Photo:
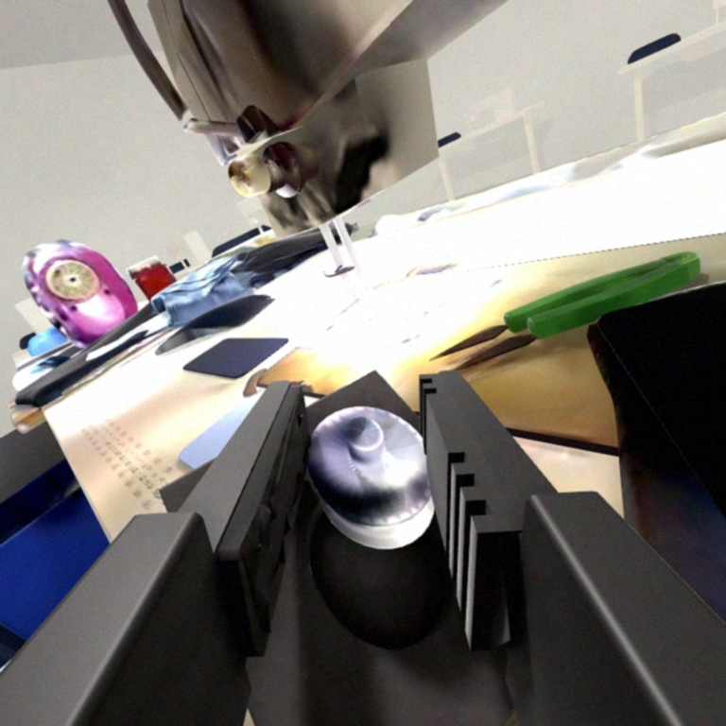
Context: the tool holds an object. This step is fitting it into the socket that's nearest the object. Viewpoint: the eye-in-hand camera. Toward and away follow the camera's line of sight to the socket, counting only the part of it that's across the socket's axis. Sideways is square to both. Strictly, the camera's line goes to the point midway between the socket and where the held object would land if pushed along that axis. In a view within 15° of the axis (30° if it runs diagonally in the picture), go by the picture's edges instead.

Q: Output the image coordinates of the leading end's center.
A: (374, 485)

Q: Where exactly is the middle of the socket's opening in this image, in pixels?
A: (381, 551)

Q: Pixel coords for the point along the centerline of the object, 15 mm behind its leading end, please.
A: (369, 442)

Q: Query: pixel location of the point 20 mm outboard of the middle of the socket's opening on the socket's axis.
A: (396, 521)

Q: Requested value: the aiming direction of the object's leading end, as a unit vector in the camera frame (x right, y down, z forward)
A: [0.07, 0.71, 0.71]

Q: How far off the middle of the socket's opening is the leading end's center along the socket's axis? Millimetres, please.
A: Can't tell exactly from nearly end-on: roughly 0 to 9 mm. A side view would help.

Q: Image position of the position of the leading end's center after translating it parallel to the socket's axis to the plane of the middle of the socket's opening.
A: (372, 489)

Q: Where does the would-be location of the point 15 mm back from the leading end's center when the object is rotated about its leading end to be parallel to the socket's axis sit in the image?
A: (382, 452)

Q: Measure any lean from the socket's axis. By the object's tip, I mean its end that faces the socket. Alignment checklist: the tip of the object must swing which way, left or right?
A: left

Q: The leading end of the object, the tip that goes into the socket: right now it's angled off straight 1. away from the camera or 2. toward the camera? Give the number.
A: 2

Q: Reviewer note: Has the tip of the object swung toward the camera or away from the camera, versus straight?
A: The tip has swung 4° toward the camera.

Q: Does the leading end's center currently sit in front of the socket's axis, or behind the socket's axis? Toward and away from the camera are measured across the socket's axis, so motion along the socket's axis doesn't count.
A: Behind

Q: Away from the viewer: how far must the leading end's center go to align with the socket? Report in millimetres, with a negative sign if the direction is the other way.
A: -10.0

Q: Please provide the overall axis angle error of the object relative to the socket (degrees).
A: 11°
